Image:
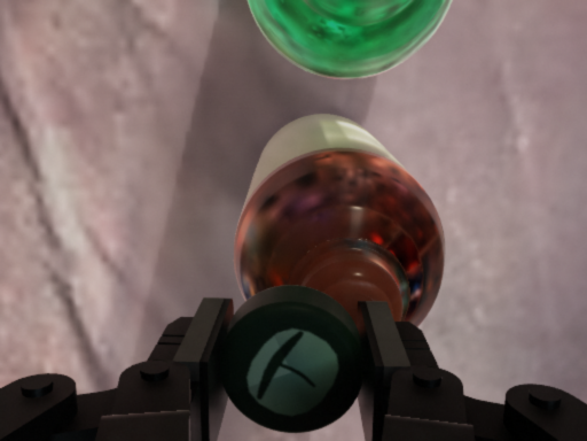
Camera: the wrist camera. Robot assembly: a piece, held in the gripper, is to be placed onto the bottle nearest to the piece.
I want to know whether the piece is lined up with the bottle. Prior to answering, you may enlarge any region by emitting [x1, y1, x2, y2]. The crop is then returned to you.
[150, 81, 510, 441]
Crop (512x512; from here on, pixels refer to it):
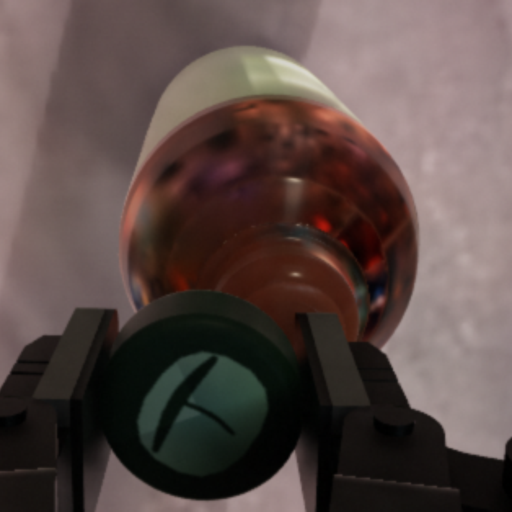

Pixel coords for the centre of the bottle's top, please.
(287, 339)

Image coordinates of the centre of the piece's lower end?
(204, 374)

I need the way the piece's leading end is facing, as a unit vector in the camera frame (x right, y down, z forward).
[0.01, -0.20, 0.98]

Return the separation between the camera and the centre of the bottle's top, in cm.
15.6 cm

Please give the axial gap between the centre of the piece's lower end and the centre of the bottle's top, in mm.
7.2 mm

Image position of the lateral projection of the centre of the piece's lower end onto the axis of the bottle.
(290, 357)

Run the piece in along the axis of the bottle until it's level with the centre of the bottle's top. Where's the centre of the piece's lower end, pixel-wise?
(205, 355)

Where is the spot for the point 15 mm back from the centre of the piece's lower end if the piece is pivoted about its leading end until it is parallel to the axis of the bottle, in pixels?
(203, 420)

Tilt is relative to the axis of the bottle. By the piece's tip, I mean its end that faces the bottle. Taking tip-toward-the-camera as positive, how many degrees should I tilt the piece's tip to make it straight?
4 degrees

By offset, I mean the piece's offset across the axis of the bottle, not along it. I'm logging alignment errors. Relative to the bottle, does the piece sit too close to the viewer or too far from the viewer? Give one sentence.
It sits too far from the viewer.

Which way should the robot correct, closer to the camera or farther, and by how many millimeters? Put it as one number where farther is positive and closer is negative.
-1.8 mm

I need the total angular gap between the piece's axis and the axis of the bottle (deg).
4°
